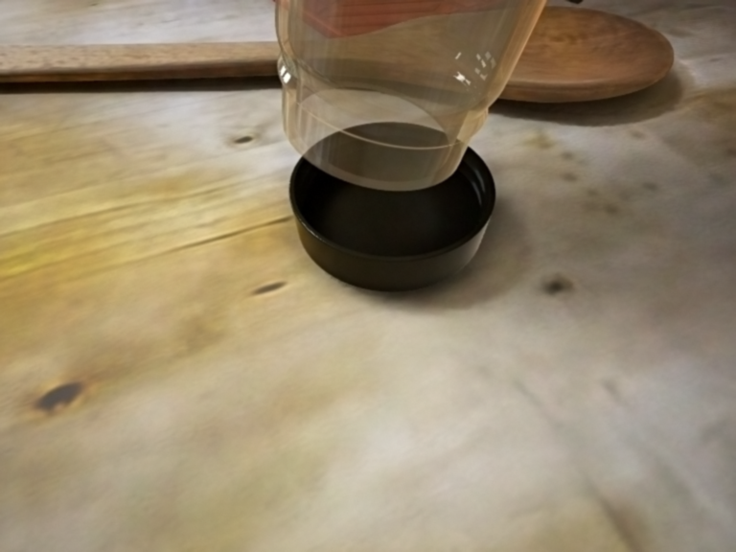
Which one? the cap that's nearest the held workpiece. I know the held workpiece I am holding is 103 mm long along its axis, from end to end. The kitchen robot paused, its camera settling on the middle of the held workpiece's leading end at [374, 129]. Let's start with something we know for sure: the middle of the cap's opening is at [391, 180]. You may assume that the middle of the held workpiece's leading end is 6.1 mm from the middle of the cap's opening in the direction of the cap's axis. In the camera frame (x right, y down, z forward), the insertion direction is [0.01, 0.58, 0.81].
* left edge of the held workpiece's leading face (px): [283, 110]
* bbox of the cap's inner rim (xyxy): [294, 123, 490, 257]
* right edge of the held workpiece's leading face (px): [460, 148]
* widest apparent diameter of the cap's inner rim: 197 px
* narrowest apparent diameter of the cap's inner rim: 132 px
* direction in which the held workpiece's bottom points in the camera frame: [-0.20, 0.59, 0.78]
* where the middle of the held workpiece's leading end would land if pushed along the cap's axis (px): [374, 150]
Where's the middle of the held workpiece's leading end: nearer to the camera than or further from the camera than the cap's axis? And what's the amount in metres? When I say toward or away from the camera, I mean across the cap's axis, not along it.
0.0113 m further
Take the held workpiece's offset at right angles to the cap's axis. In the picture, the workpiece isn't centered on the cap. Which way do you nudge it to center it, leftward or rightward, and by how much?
Rightward, 4.5 mm
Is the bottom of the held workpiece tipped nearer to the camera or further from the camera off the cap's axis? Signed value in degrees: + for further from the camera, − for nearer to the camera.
-2
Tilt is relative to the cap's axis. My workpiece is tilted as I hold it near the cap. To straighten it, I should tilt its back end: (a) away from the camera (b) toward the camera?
b
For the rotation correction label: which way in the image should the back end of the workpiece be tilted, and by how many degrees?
Left, 12°
